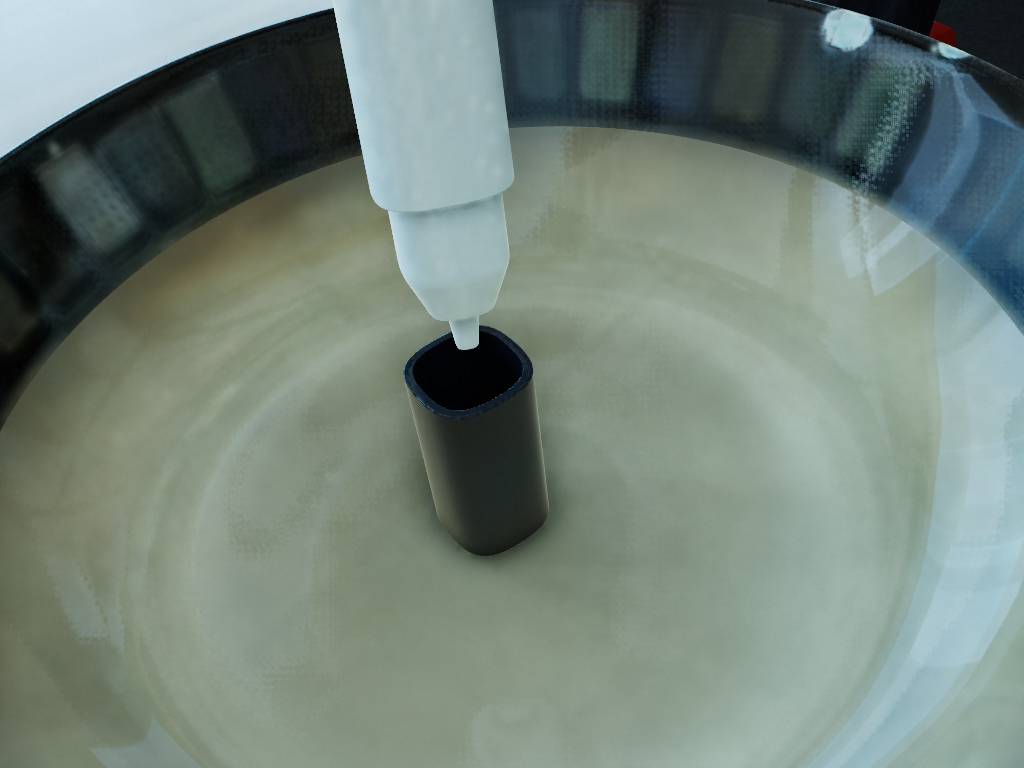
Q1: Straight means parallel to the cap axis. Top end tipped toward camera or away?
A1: away

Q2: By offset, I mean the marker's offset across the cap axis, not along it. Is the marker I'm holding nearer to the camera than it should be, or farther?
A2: It's nearer than it should be.
